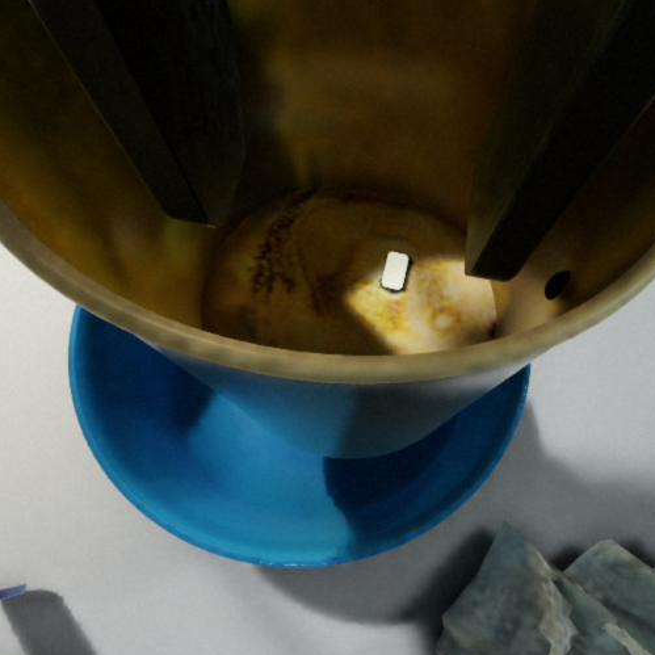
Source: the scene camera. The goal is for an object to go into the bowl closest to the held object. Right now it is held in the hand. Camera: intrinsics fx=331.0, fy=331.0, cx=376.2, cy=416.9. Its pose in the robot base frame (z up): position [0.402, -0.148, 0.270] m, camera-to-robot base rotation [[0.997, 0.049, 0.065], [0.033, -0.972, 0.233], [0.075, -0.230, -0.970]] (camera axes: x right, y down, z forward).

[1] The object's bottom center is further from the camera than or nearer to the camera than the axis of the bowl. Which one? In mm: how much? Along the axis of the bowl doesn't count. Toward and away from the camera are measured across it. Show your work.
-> Bottom at (352, 330), bowl at (312, 323)
Gap along the axis ≈ 2.1 mm
Pushed straight in, it lands at (352, 334)
Its miss has a component of 14.2 px nearer to the camera
Scale that way ≈ 3.52 px/mm
Offset = 14.2 / 3.52 = 4.0 mm
Answer: 4.0 mm nearer
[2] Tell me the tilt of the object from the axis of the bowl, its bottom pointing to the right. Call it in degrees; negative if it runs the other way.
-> -1
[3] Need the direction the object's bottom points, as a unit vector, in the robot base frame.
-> [0.00, -0.03, -1.00]
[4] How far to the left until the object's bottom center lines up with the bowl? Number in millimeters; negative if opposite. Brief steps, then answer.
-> Bottom at (352, 330), bowl at (312, 323)
Gap along the axis ≈ 2.1 mm
Pushed straight in, it lands at (352, 334)
Its miss has a component of 38.2 px to the right
Scale that way ≈ 3.88 px/mm
Offset = 38.2 / 3.88 = 9.8 mm
Answer: 9.8
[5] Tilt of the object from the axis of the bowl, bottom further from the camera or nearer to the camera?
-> Nearer
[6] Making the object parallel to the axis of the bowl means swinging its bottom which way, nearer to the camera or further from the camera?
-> Further
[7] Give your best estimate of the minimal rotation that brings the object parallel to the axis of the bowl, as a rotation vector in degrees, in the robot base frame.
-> [2, 0, 0]
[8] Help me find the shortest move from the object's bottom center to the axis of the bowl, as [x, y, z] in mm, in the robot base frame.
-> [-10.4, 2.3, 0.0]
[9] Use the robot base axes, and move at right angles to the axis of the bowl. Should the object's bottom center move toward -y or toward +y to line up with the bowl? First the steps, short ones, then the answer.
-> Move to the right ≈ -9.8 mm, along [0.99, 0.17, 0.00]
Move further from the camera ≈ 4.0 mm, along [-0.17, 0.99, 0.00]
y: -9.8 × 0.17 + 4.0 × 0.99 = 2.3 mm
Answer: +y
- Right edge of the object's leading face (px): (475, 320)
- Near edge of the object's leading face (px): (368, 458)
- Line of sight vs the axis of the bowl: 30°
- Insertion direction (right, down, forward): [-0.07, 0.23, 0.97]
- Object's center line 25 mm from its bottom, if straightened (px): (352, 263)
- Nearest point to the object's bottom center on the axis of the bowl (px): (311, 319)
